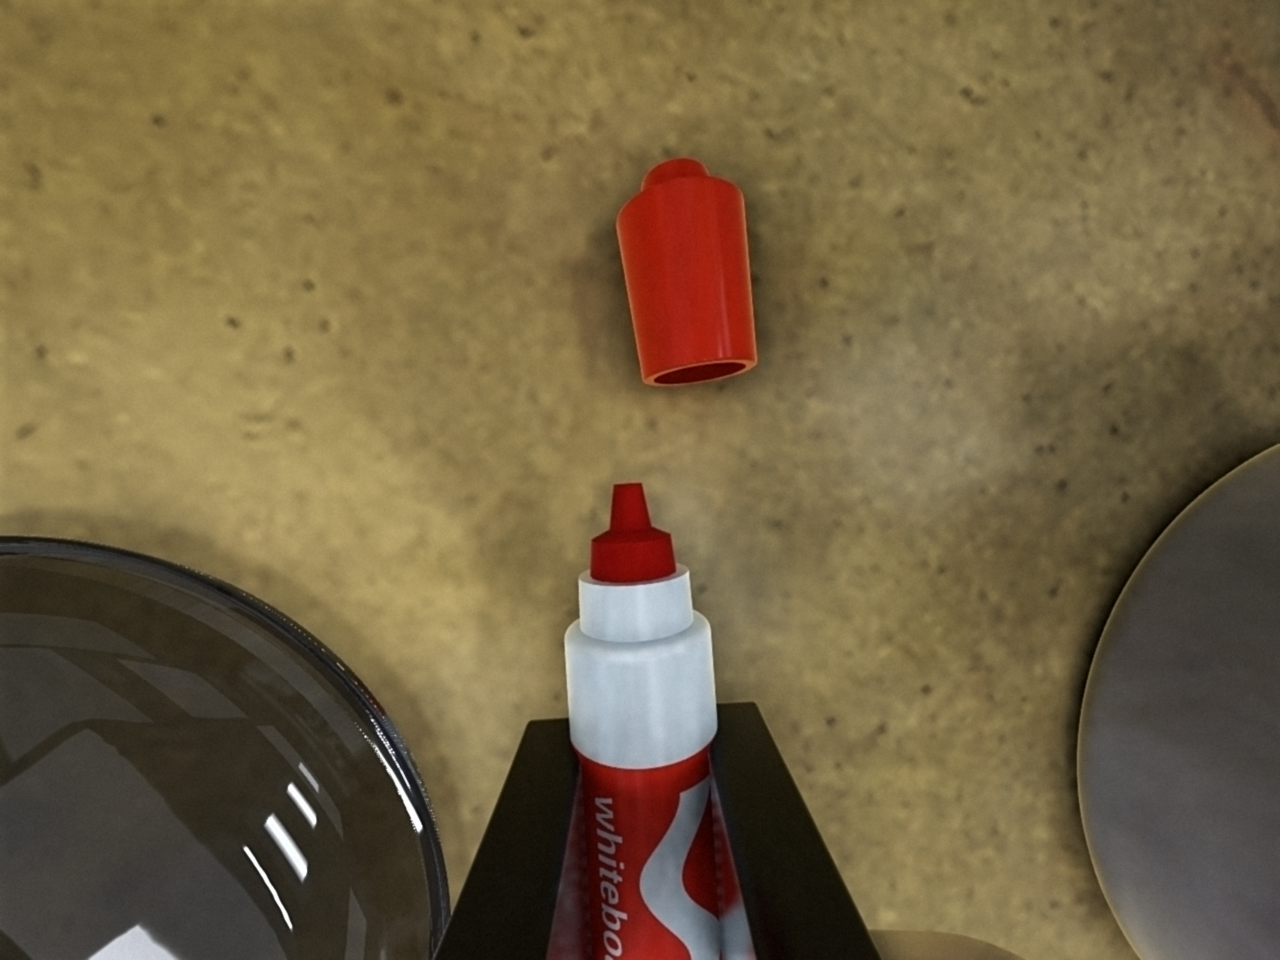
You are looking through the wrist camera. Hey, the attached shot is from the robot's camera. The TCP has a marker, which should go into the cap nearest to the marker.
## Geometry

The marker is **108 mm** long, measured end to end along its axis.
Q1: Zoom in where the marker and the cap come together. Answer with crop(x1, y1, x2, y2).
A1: crop(290, 230, 910, 850)
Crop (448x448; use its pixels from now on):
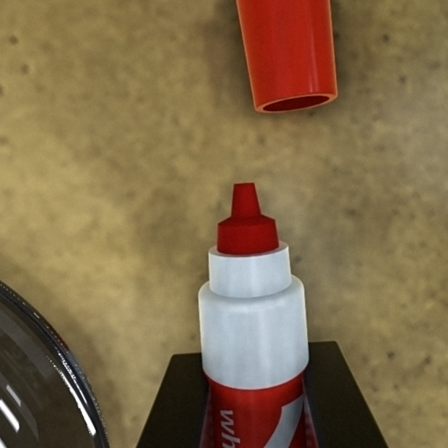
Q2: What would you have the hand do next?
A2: Tilt the marker's tail end 4 deg to the right, pivoting on its leading end. Move the marker 10.8 mm to the right and 16.1 mm further from the camera. Then push it straight in.
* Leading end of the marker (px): (243, 183)
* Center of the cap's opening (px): (295, 104)
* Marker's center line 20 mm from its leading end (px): (252, 310)
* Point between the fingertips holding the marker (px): (259, 405)
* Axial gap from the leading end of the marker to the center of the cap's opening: 13.7 mm
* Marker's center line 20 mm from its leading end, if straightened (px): (260, 308)
